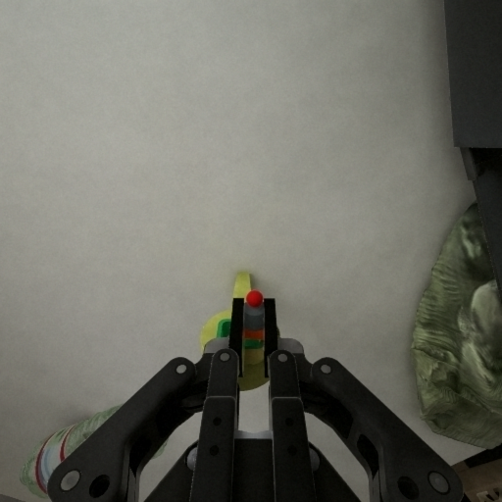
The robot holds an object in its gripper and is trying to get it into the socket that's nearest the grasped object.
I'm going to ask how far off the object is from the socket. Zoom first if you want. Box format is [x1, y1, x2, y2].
[190, 250, 320, 380]
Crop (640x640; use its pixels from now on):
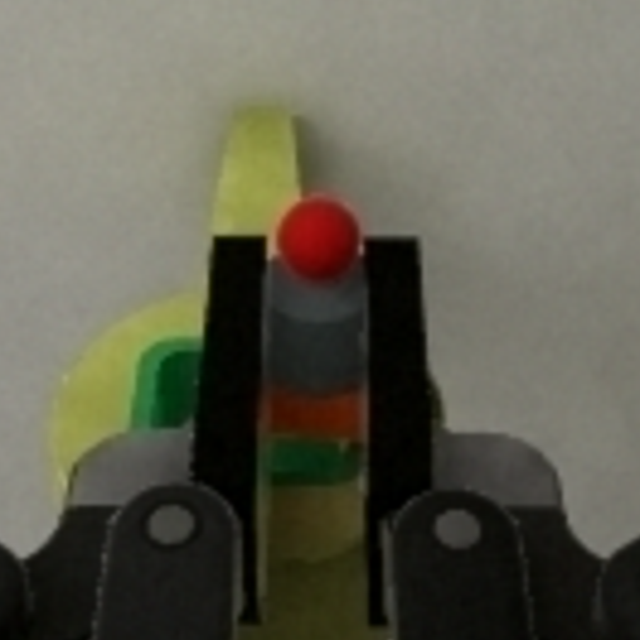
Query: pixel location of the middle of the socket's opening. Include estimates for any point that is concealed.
(248, 407)
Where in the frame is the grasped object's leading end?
(320, 398)
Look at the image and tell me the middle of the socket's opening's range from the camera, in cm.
18.4 cm
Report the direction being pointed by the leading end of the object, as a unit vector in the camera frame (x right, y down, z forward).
[0.01, 0.86, 0.52]
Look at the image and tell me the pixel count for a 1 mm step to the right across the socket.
8.0
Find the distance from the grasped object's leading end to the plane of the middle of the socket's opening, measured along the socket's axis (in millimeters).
2.2 mm
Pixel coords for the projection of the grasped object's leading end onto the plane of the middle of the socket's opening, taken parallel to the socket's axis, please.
(319, 411)
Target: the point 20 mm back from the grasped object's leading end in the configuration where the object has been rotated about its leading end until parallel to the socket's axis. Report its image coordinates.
(321, 270)
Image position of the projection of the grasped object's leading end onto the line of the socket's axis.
(248, 394)
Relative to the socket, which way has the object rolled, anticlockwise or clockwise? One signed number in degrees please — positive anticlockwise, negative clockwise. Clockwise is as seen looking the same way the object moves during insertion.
-6.6
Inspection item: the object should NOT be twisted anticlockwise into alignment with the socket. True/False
False
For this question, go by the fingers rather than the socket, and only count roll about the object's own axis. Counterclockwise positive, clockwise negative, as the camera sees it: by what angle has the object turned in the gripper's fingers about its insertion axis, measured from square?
-5.9°
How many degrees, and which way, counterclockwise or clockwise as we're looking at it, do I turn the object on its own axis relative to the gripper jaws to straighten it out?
5.9 degrees counterclockwise
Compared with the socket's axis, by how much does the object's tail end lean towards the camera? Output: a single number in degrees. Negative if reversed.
+3.7
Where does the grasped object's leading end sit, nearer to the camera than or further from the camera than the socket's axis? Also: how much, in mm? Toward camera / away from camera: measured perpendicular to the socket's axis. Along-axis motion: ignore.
Nearer, 0.7 mm
